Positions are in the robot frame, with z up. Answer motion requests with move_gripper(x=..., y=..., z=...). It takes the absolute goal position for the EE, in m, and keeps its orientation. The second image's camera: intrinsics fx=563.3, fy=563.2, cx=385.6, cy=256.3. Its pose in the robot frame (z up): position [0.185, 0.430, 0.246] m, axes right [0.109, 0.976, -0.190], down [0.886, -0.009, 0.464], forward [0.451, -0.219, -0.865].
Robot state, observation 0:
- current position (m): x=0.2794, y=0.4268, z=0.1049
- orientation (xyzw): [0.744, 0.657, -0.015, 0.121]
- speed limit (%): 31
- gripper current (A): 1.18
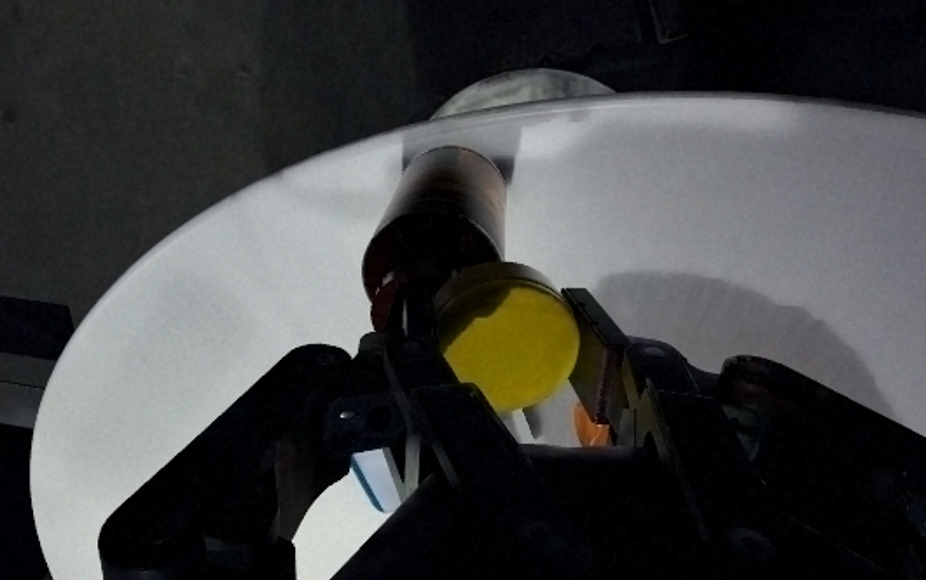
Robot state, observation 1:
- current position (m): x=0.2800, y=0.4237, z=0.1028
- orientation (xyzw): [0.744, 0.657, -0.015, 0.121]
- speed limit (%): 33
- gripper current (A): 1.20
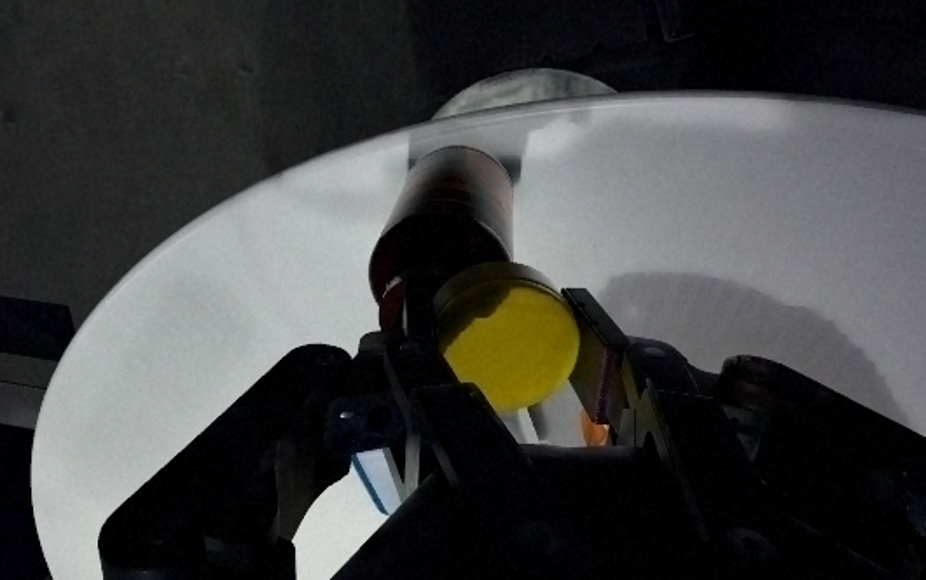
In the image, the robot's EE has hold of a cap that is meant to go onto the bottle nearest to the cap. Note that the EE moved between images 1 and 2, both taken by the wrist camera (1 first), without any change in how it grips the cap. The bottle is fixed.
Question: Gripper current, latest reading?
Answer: 1.20 A
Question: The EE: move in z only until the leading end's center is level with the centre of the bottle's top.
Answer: move_gripper(x=0.2800, y=0.4237, z=0.0975)
